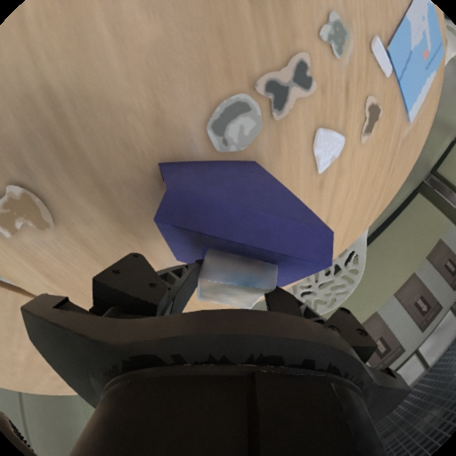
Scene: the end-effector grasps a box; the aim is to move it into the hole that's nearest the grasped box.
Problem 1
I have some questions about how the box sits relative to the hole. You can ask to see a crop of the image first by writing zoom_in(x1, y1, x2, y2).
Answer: zoom_in(170, 210, 310, 350)
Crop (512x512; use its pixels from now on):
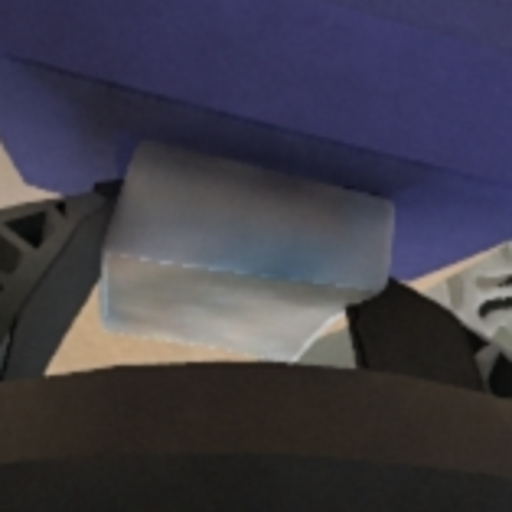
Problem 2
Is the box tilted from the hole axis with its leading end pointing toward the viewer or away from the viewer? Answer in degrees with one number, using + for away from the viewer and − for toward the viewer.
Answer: 13
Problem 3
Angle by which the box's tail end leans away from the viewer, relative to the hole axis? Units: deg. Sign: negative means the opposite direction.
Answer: -13
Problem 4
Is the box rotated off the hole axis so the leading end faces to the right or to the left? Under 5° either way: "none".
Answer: none
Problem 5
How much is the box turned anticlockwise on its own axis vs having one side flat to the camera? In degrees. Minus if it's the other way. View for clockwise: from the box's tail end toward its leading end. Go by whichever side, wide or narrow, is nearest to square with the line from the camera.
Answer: -5
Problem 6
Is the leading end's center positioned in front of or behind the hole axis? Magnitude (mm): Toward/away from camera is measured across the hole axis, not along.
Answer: Can't tell exactly from this view: somewhere between 6.0 mm in front and 8.0 mm behind. A closer look or another angle would help.
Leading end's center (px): x=240, y=231
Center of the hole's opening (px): x=230, y=199
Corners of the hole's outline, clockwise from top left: x=110, y=123, x=385, y=194, x=313, y=250, x=120, y=200
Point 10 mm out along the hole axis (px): x=219, y=241
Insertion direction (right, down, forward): [0.24, -0.89, 0.40]
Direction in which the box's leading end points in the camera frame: [0.22, -0.77, 0.60]
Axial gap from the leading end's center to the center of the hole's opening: 7.2 mm
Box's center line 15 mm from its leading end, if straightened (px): x=224, y=295
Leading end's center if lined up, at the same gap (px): x=222, y=229
